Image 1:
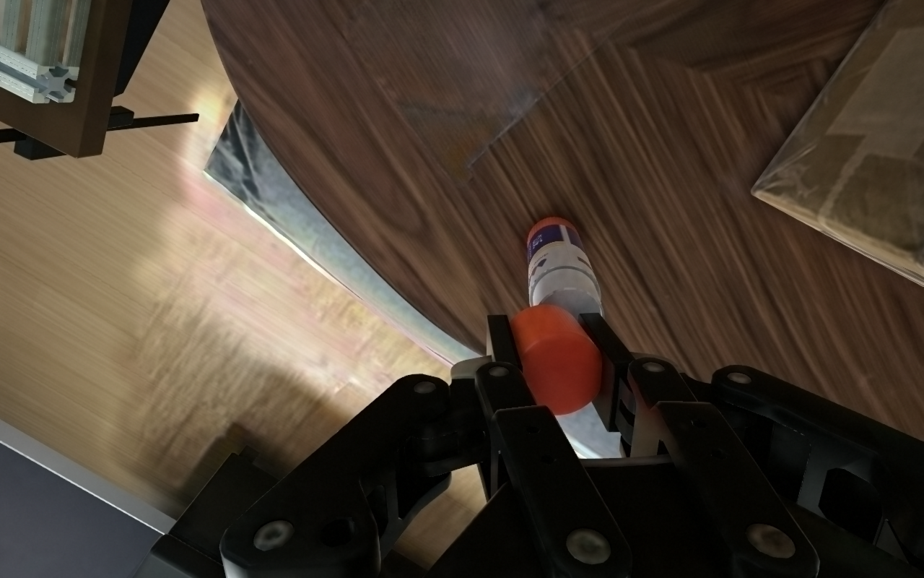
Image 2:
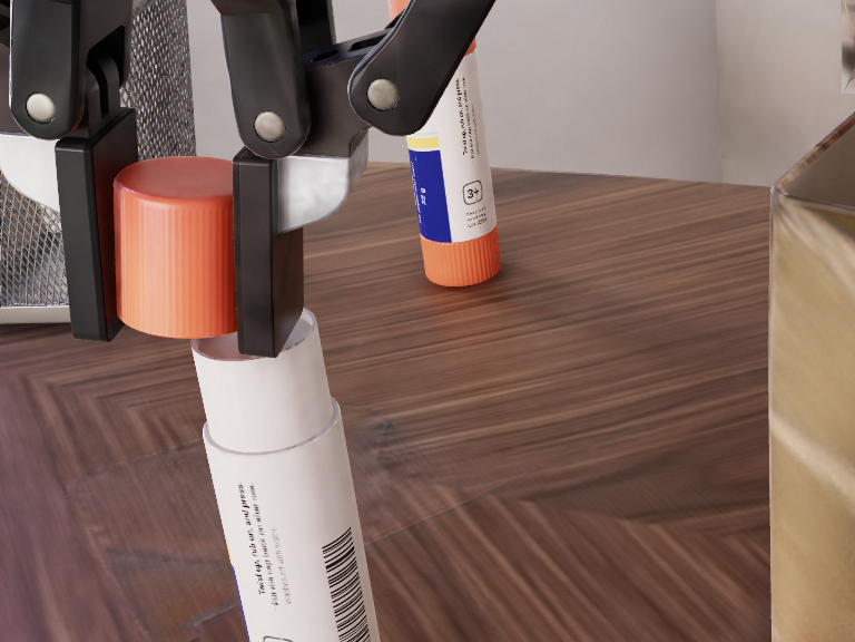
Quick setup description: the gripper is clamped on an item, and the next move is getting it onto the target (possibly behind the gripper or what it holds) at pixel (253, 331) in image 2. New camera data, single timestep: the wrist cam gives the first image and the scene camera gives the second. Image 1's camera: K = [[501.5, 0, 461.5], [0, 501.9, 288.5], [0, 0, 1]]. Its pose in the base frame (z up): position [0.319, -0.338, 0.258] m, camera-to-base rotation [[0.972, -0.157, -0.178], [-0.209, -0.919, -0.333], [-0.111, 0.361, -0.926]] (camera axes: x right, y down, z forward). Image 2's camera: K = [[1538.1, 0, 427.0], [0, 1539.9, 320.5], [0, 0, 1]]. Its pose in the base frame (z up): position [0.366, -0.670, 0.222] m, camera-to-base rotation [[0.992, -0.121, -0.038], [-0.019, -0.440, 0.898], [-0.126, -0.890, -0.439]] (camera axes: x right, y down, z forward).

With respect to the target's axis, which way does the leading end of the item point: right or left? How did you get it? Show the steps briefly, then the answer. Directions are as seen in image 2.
Leading end at [190, 309]
20 mm back along its center line: [189, 205]
If it were straight, that would be at [168, 208]
The difference has a component of 20.9 px right
At about 5.69 px/mm, that's 20.9 / 5.69 = 3.7 mm
Its back end leans asin(3.7 / 20) = 11° that way, so its leading end points left
Answer: left

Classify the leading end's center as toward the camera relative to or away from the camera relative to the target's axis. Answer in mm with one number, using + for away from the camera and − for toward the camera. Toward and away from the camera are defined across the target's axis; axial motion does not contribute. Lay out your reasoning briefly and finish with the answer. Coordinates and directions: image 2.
Image 2: leading end at [190, 309], target at [253, 331]
Image 1: leading end at [542, 342], target at [569, 319]
Let g be the gap along the axis, d the offset away from image 2's camera, and s the offset to the right in image 2
s ≈ -10.5 mm
In image 2 it looks 6.1 mm out along the axis: 0.9 g + 0.43 d + 0.01 s = 6.1
In image 1 it looks 5.8 mm out along the axis: 0.42 g - 0.9 d - 0.13 s = 5.8
Solving: g = 7.6 mm, d = -1.4 mm
Answer: -1.4

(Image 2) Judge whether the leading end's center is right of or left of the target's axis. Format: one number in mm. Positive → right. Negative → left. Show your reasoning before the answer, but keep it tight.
Leading end at [190, 309], target at [253, 331]
Gap along the axis ≈ 7.5 mm
Pushed straight on, it lands at [198, 345]
Its miss has a component of 57.1 px left
Scale that way ≈ 5.43 px/mm
Offset = 57.1 / 5.43 = 10.5 mm
Answer: -10.5

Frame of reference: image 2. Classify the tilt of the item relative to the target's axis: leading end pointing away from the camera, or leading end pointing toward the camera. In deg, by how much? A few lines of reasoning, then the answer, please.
If it were straight, the item would be seen about 66° from end-on
It's seen about 67° from end-on
Its back end leans 67 - 66 = 1° away from the camera, so its leading end points toward the camera
Answer: toward, 1 degree
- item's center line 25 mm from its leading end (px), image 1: [560, 375]
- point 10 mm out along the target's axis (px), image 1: [571, 332]
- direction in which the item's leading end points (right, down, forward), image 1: [-0.05, -0.28, 0.96]
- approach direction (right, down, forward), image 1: [0.11, -0.36, 0.93]
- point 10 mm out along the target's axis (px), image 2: [244, 282]
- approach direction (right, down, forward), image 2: [0.13, 0.89, 0.44]
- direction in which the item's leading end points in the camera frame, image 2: [-0.05, 0.92, 0.39]
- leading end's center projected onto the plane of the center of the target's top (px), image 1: [541, 332]

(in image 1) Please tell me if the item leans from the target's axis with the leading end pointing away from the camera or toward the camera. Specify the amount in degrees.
away, 3 degrees
